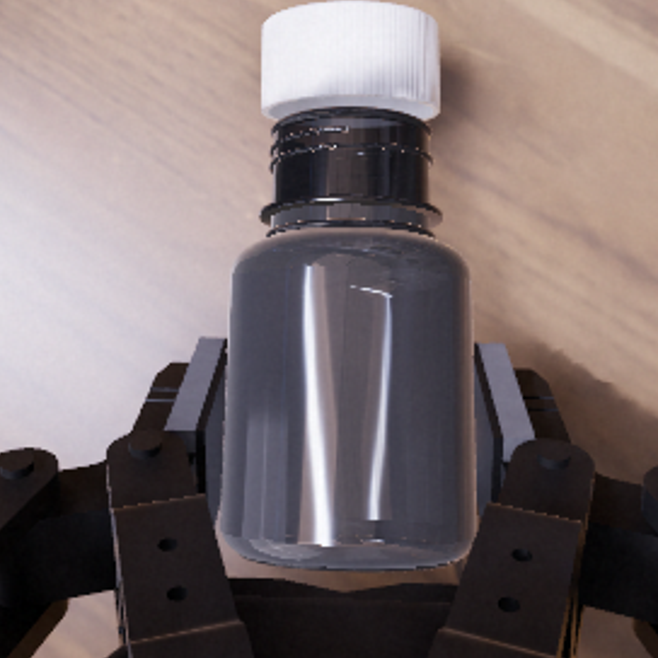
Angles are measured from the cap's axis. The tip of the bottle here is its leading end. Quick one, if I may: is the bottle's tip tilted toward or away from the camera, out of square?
Away
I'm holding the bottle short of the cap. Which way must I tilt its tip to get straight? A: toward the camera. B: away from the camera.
A
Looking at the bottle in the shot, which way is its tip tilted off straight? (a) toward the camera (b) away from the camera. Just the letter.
b
